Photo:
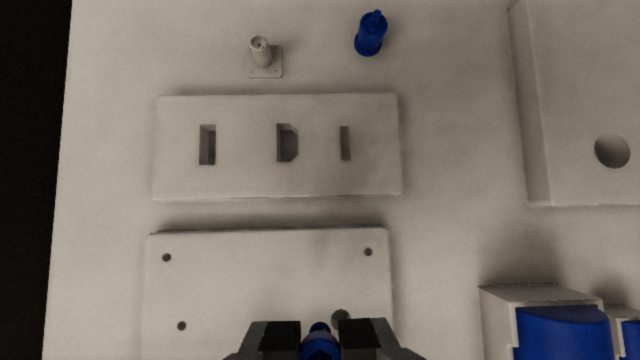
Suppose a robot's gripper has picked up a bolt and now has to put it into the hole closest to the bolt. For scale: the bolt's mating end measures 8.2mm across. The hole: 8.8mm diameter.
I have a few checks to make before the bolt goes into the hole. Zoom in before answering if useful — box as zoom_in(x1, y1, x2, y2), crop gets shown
zoom_in(270, 260, 370, 360)
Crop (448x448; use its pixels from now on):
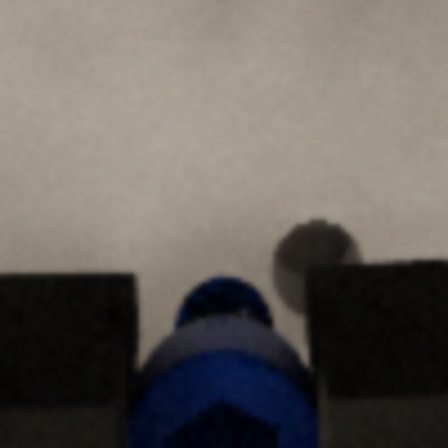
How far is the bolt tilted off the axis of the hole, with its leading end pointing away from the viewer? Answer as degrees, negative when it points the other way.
9
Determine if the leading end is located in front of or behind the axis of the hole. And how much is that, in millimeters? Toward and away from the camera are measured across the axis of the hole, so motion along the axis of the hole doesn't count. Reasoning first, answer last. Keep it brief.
Leading end at x=224, y=329, hole at x=318, y=269
Gap along the axis ≈ 17.6 mm
Pushed straight in, it lands at x=220, y=242
Its miss has a component of 42.5 px toward the viewer
Scale that way ≈ 10.69 px/mm
Offset = 42.5 / 10.69 = 4.0 mm
Final answer: In front, 4.0 mm
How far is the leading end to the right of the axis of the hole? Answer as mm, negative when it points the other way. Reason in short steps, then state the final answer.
Leading end at x=224, y=329, hole at x=318, y=269
Gap along the axis ≈ 17.6 mm
Pushed straight in, it lands at x=220, y=242
Its miss has a component of 93.4 px to the left
Scale that way ≈ 10.18 px/mm
Offset = 93.4 / 10.18 = 9.2 mm
Final answer: -9.2
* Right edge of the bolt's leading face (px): x=273, y=321
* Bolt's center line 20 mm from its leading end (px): x=224, y=421
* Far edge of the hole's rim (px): x=325, y=317
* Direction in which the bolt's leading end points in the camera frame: [0.00, 0.27, 0.96]
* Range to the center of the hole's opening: 12.9 cm
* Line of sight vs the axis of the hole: 23 degrees
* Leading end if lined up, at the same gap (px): x=340, y=361
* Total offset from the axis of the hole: 10.0 mm
